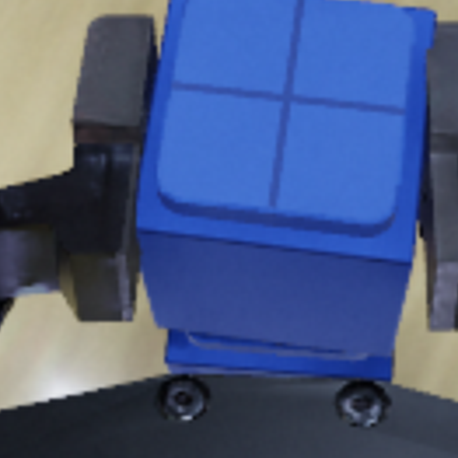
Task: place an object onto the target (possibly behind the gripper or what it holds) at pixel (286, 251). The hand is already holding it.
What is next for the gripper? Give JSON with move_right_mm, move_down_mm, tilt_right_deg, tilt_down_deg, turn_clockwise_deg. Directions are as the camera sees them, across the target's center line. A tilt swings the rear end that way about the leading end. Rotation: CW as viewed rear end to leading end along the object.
{"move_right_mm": -0.1, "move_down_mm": 2.3, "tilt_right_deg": 0, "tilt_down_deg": 4, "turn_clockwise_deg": -3}

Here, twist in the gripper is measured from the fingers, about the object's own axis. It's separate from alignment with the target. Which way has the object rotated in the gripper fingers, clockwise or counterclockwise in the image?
Clockwise

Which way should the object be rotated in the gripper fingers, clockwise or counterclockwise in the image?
Counterclockwise
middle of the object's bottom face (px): (287, 229)
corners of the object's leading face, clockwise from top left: (189, 110), (413, 136), (392, 358), (153, 327)
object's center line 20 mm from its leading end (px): (287, 175)
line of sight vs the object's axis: 19°
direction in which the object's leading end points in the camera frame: [0.03, 0.43, 0.90]
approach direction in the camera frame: [0.04, 0.37, 0.93]

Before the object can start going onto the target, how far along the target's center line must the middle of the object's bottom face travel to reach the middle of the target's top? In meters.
Hard to tell when looking along the axis: roughly 0.000 to 0.018 m. A look from the side would help.
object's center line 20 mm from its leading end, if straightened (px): (286, 186)
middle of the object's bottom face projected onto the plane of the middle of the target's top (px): (287, 235)
